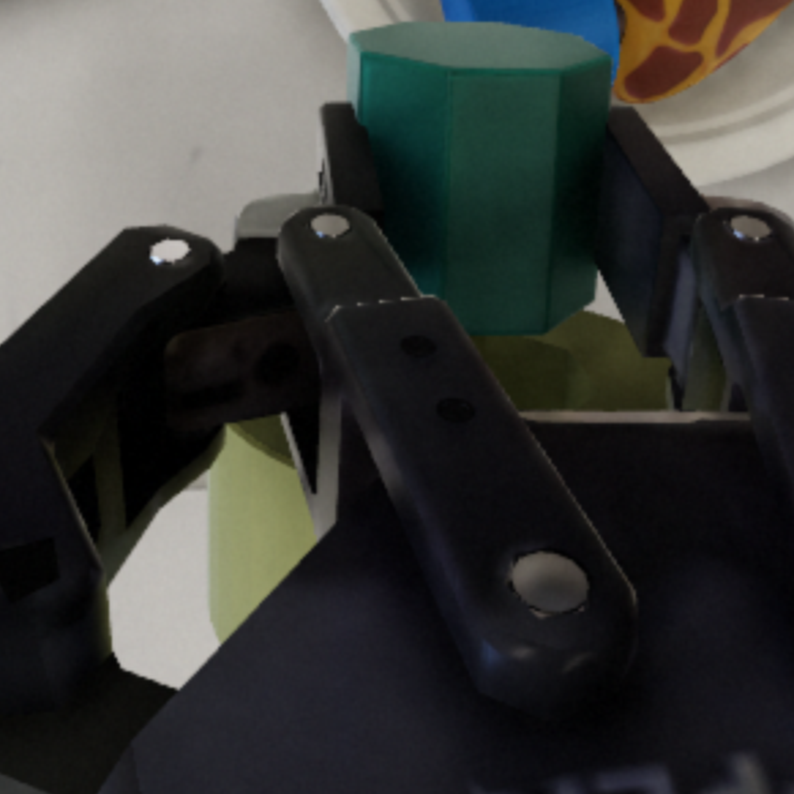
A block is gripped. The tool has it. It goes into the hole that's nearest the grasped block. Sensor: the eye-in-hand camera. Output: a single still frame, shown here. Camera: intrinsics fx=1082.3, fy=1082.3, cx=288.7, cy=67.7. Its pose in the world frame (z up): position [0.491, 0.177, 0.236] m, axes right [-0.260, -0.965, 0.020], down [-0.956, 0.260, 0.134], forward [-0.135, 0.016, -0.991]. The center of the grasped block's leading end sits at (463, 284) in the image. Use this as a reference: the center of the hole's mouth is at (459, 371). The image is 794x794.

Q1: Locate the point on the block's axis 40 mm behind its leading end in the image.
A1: (476, 41)

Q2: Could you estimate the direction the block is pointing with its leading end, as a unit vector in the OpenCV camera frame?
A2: [-0.01, 0.97, 0.22]

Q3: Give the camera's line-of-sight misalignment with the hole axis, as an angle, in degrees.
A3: 67°

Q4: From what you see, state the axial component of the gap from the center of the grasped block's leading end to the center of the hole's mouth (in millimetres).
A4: 14.4 mm

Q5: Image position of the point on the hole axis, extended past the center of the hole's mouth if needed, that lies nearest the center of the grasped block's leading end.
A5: (461, 285)

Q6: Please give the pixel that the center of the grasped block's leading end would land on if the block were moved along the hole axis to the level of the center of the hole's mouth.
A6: (461, 370)

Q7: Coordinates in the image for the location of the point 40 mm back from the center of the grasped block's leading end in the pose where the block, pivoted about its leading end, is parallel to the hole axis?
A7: (471, 38)

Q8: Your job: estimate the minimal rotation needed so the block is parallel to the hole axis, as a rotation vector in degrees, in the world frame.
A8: [1, 5, 0]

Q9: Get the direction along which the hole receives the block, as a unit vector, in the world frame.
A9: [-0.96, 0.27, 0.00]

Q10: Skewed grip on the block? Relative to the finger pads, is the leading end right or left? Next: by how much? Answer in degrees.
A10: 0°

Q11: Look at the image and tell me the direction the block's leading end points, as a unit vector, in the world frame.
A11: [-0.96, 0.27, -0.09]

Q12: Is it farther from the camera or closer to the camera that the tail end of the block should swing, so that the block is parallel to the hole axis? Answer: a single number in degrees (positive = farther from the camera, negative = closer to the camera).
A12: 5
